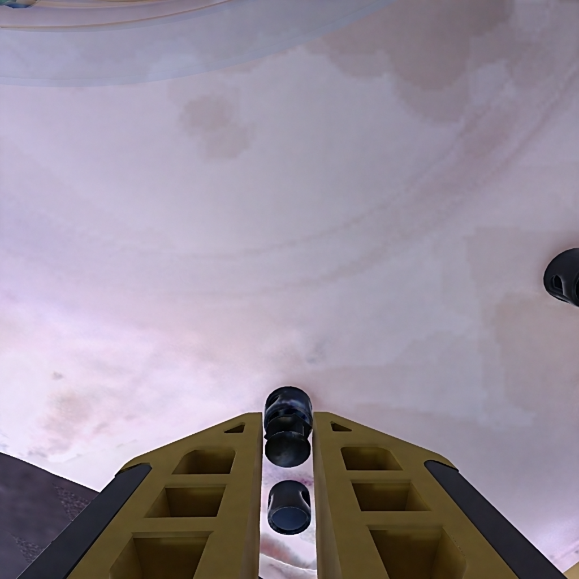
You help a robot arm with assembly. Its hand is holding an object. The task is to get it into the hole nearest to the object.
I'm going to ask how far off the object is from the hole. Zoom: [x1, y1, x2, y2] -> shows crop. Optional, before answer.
[230, 360, 350, 480]
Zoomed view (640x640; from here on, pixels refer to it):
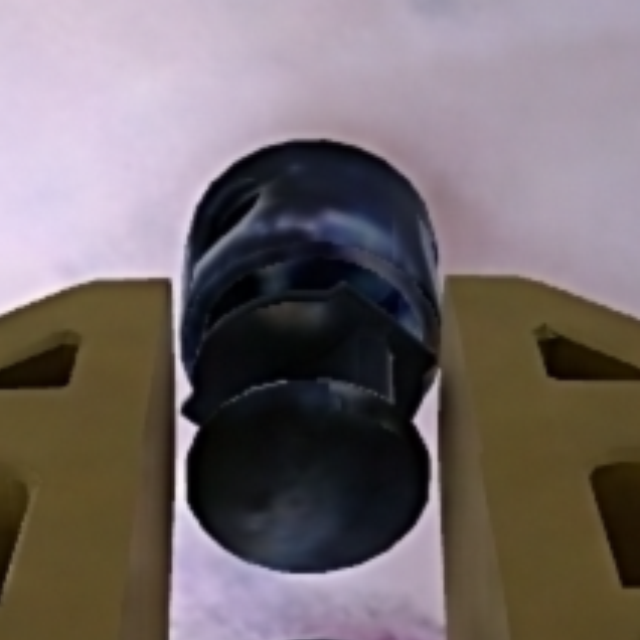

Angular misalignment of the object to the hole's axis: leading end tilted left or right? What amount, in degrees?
0°

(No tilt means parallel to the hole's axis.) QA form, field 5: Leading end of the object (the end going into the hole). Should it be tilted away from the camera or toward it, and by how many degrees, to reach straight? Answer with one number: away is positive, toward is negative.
5°

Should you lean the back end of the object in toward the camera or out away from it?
toward

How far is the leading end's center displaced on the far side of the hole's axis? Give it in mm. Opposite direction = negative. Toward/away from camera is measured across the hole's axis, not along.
-3

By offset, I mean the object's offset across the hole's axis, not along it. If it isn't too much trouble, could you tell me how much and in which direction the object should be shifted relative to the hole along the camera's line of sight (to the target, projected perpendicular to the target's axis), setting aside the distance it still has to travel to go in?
3 mm away from the camera

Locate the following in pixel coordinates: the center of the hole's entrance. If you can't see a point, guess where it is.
[311, 351]

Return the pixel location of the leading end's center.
[307, 374]

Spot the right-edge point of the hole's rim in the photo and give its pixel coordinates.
[422, 350]

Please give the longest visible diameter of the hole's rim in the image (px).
220

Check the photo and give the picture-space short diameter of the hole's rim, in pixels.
176

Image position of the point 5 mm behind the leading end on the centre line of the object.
[307, 449]

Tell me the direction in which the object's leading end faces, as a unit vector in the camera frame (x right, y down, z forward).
[-0.01, -0.39, 0.92]

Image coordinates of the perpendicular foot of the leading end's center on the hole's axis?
[312, 417]

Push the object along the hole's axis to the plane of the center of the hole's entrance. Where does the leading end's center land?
[307, 310]

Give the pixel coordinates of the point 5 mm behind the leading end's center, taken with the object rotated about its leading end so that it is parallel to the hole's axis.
[307, 444]
